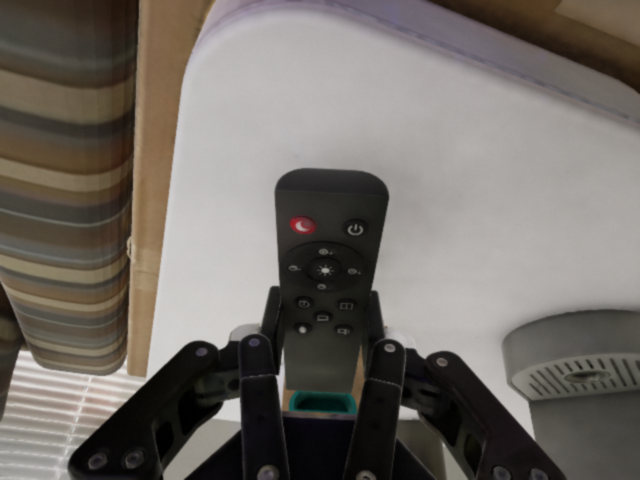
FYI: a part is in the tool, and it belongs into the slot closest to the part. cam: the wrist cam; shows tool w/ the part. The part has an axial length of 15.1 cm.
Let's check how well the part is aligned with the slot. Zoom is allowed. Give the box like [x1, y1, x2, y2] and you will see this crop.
[220, 180, 450, 410]
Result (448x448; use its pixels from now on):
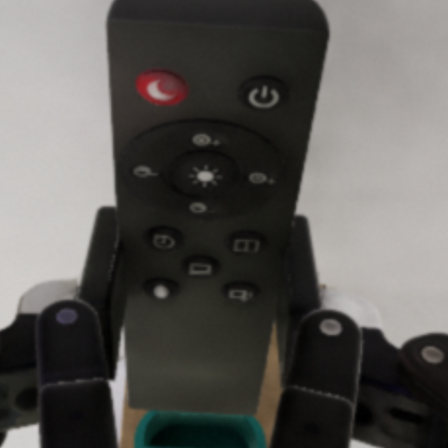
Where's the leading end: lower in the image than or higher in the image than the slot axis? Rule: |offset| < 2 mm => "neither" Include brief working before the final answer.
Leading end at (193, 391), slot at (200, 427)
Gap along the axis ≈ 47.0 mm
Pushed straight in, it lands at (191, 431)
Its miss has a component of 4.2 px toward the bottom of the picture
Scale that way ≈ 3.0 px/mm
Offset = 4.2 / 3.0 = 1.4 mm
=> neither
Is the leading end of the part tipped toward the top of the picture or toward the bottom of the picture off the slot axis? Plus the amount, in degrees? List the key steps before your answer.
Leading end at (193, 391)
50 mm back along its center line: (199, 304)
If it were straight, that would be at (196, 333)
The difference has a component of 30.7 px toward the top of the picture
At about 3.79 px/mm, that's 30.7 / 3.79 = 8.1 mm
Its rear end leans asin(8.1 / 50) = 9° that way, so its leading end points toward the bottom of the picture
=> Down, 9°
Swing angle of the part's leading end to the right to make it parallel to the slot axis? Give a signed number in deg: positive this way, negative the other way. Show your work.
Leading end at (193, 391)
50 mm back along its center line: (199, 304)
If it were straight, that would be at (196, 333)
The difference has a component of 2.9 px to the right
At about 3.94 px/mm, that's 2.9 / 3.94 = 0.7 mm
Its rear end leans asin(0.7 / 50) = 1° that way, so its leading end points to the left
=> 1
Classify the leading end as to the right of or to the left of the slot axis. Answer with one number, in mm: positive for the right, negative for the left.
-3.2
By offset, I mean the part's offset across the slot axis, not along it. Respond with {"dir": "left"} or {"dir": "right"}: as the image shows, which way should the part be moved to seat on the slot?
{"dir": "right"}
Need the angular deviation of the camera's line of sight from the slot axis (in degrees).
14°
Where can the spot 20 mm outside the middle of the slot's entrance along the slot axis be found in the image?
(202, 411)
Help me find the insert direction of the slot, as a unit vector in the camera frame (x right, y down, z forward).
[-0.02, 0.55, 0.83]
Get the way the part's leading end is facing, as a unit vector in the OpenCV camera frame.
[-0.03, 0.68, 0.73]
